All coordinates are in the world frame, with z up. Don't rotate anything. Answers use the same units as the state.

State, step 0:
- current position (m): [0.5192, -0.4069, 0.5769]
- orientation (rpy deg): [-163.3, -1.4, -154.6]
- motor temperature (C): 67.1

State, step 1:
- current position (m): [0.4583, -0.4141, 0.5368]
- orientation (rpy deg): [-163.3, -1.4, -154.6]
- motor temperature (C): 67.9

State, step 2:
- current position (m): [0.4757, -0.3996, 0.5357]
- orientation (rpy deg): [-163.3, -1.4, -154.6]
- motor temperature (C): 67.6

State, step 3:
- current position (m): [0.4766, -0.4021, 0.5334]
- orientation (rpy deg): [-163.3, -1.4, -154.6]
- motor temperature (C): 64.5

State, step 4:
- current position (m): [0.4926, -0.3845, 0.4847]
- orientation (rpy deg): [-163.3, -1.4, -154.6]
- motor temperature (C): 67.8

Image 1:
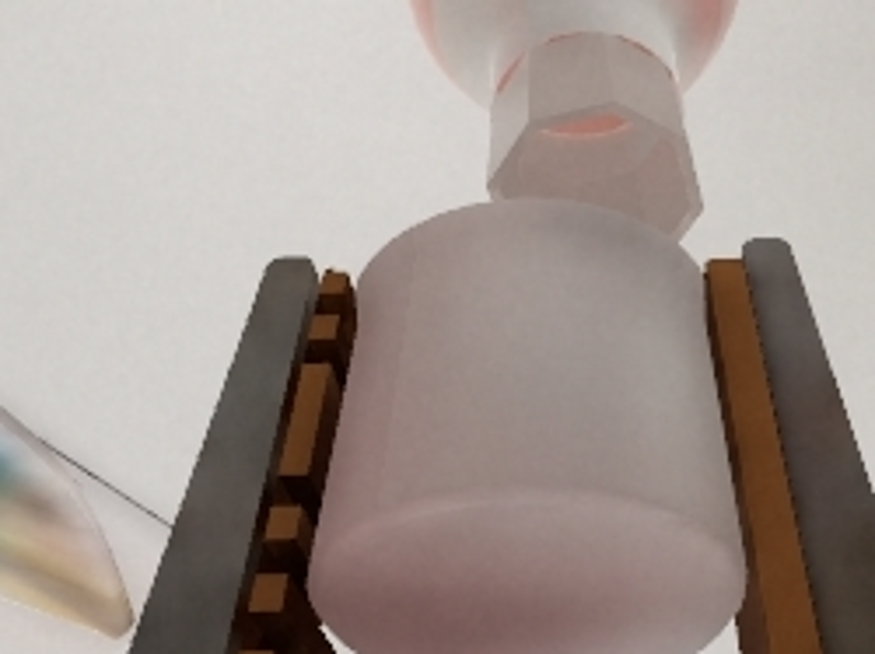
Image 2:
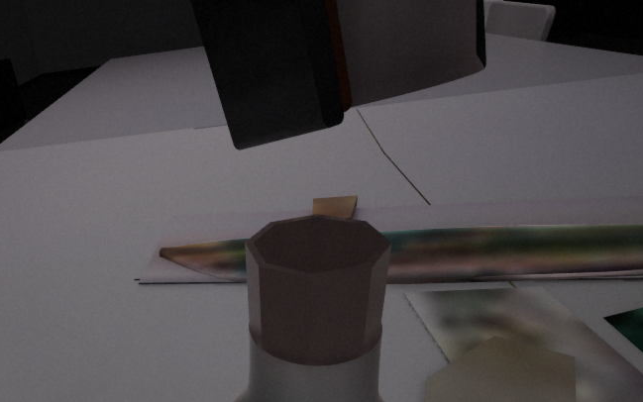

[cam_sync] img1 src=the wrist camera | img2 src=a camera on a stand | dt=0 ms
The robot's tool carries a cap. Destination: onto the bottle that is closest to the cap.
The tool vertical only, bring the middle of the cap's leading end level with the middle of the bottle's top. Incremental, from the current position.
[0.0000, 0.0000, -0.0222]

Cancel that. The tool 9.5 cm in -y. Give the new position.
[0.4926, -0.4795, 0.4847]
